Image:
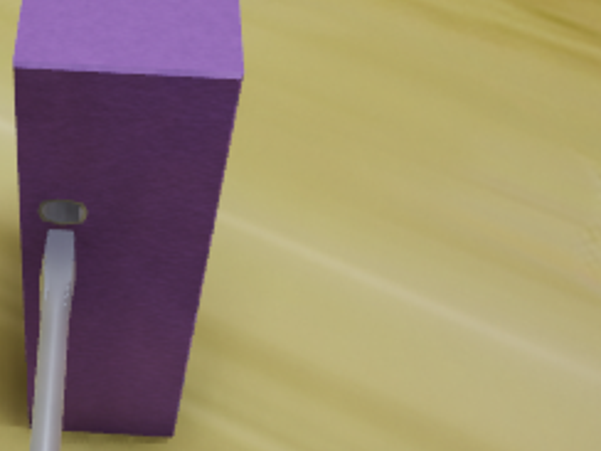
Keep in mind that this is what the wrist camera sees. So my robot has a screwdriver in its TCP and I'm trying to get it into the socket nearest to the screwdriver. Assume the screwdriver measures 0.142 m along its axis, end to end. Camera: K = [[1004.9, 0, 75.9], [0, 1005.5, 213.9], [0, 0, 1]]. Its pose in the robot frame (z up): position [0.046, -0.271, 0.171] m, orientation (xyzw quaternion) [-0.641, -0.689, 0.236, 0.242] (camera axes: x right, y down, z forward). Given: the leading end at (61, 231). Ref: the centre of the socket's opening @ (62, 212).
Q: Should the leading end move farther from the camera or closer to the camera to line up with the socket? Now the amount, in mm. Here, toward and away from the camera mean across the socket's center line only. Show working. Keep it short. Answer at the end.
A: Leading end at (61, 231), socket at (62, 212)
Gap along the axis ≈ 6.3 mm
Pushed straight in, it lands at (64, 195)
Its miss has a component of 17.1 px closer to the camera
Scale that way ≈ 4.73 px/mm
Offset = 17.1 / 4.73 = 3.6 mm
=> 3.6 mm farther
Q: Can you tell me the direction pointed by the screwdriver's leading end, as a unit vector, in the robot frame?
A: [-1.00, -0.01, -0.03]
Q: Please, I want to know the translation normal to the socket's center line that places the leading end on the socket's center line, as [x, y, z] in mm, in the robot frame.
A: [0.0, -0.2, -3.6]
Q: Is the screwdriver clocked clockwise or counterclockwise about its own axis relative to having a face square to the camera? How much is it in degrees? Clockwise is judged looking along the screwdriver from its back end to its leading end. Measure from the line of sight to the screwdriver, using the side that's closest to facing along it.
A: Hard to tell from this view: somewhere between 13° clockwise and 16° counterclockwise. I'd look again from closer, or from another side.
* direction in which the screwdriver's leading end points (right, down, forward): [0.05, -0.75, 0.66]
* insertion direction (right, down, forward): [0.06, -0.77, 0.64]
